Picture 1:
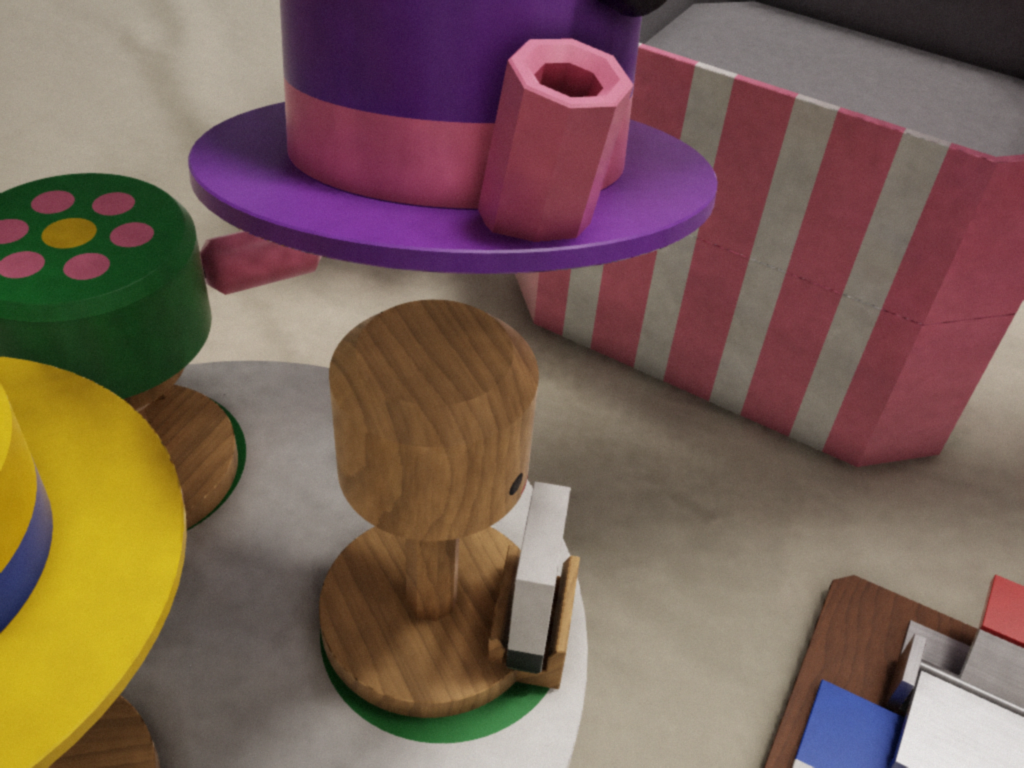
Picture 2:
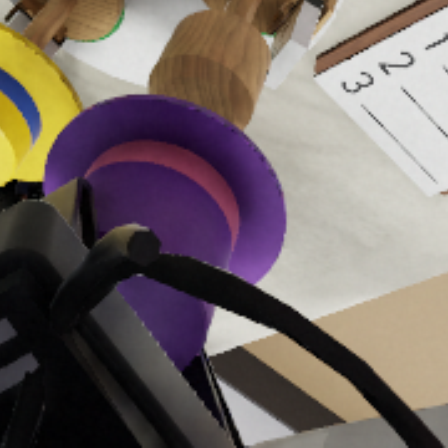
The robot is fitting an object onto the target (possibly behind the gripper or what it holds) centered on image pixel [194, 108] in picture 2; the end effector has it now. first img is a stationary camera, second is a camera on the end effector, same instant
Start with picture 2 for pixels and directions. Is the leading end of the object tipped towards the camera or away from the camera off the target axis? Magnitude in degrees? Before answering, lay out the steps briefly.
If it were straight, the object would be seen about 54° from end-on
It's seen about 40° from end-on
Its rear end leans 54 - 40 = 14° towards the camera, so its leading end points away from the camera
=> away, 14 degrees
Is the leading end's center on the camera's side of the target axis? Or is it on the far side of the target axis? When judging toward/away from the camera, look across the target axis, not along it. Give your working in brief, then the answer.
Picture 2: leading end at [162, 203], target at [194, 108]
Picture 1: leading end at [457, 172], target at [435, 349]
Let g be the gap along the axis, d the offset away from picture 2's camera, and s the offset to the right in picture 2
s ≈ 3.2 mm
In picture 2 it looks 30.7 mm out along the axis: 0.73 g + 0.69 d - 0.01 s = 30.7
In picture 1 it looks 26.4 mm out along the axis: 0.74 g - 0.67 d - 0.05 s = 26.4
Solving: g = 38.9 mm, d = 3.4 mm
=> far side
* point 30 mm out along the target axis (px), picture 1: [436, 208]
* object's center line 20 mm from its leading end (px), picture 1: [461, 32]
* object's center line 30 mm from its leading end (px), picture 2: [131, 269]
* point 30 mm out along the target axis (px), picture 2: [165, 171]
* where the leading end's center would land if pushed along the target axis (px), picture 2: [200, 118]
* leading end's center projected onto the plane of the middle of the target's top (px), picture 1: [451, 363]
